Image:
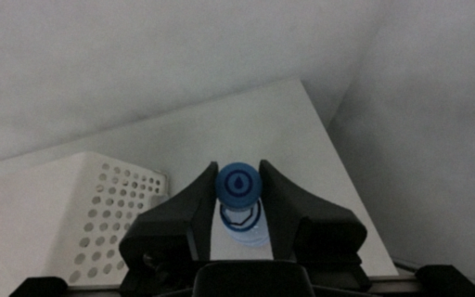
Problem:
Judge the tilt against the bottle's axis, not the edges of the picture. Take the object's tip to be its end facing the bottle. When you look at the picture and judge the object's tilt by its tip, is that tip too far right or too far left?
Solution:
The tip is too far left.
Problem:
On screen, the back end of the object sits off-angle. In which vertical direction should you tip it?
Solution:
Down
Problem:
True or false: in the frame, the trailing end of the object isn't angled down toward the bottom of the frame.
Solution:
True
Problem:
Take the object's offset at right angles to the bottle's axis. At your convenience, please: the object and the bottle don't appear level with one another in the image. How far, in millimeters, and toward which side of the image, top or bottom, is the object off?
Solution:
Toward the top, 11 mm
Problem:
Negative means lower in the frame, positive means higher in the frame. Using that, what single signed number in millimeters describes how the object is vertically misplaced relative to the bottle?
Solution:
+11 mm
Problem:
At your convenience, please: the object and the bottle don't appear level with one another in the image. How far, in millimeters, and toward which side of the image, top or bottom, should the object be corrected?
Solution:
Toward the bottom, 11 mm
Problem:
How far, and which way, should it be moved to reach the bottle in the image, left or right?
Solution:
3 mm left
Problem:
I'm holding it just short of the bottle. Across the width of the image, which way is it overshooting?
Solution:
To the right.
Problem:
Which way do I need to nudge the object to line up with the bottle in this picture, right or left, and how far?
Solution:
Left, 3 mm
